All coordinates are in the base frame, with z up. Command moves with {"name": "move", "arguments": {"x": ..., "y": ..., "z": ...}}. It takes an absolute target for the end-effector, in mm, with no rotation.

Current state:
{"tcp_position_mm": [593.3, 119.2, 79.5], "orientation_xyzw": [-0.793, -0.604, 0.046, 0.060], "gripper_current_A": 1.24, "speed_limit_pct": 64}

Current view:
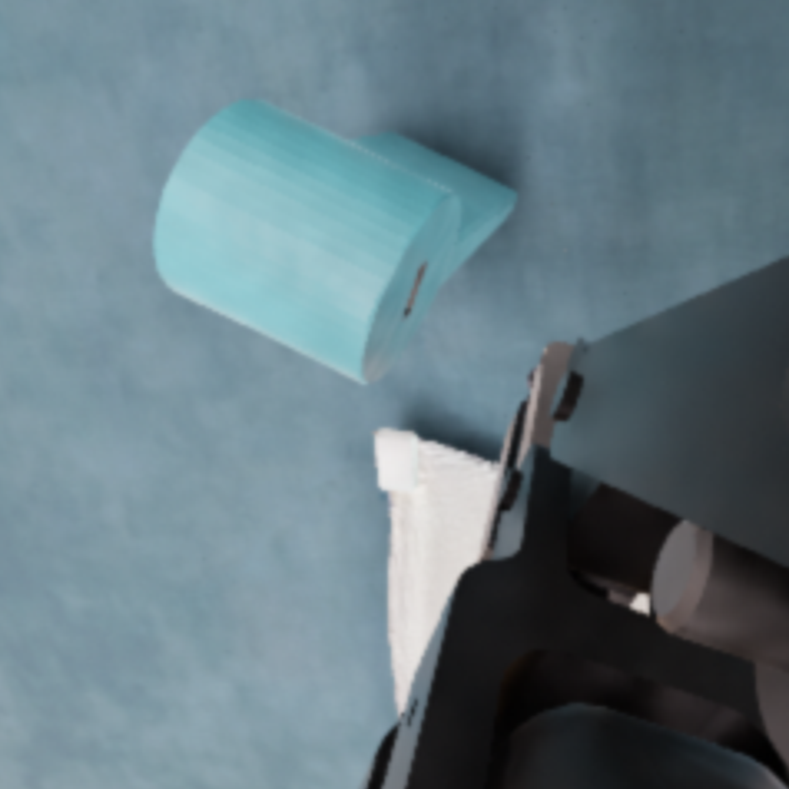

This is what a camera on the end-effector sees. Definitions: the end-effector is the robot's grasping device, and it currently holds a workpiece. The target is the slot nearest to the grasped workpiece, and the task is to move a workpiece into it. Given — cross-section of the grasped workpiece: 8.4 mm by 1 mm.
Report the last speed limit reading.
64%

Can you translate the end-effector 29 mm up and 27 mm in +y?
{"name": "move", "arguments": {"x": 593.3, "y": 146.2, "z": 108.5}}
